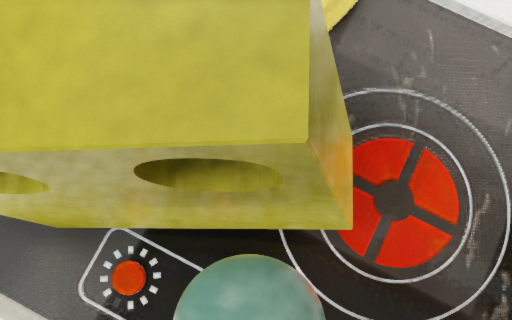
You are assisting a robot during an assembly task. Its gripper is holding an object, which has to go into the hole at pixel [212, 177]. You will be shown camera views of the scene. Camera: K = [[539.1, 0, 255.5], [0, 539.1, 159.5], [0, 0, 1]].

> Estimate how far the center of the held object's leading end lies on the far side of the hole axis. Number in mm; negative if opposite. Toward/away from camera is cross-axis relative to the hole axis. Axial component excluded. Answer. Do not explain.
-19.0

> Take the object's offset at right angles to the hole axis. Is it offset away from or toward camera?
Toward
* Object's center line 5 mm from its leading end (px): (251, 287)
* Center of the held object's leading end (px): (252, 254)
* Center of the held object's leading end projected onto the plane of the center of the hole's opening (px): (256, 154)

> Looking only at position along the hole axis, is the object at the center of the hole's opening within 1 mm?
No

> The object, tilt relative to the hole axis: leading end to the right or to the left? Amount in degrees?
0 deg
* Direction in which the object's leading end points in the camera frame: [0.03, -0.97, 0.23]

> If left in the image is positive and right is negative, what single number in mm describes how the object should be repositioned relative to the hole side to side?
+7.6 mm

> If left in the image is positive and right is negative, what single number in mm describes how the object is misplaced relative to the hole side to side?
-7.6 mm
